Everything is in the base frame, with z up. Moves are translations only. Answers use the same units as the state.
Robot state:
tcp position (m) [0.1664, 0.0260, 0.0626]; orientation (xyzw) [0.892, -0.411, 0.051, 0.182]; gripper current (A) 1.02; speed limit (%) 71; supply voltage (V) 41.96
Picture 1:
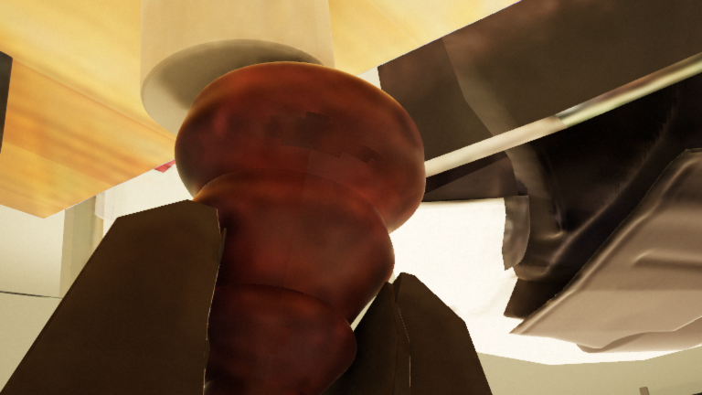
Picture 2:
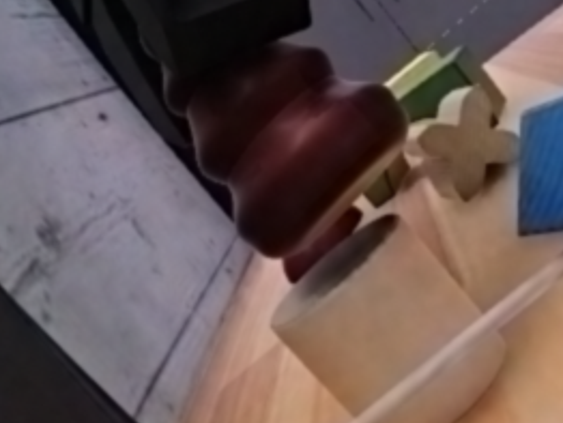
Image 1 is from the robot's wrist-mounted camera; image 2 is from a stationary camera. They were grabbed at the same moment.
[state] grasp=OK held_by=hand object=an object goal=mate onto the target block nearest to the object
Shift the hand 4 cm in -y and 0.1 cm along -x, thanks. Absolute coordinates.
[0.1654, -0.0140, 0.0626]
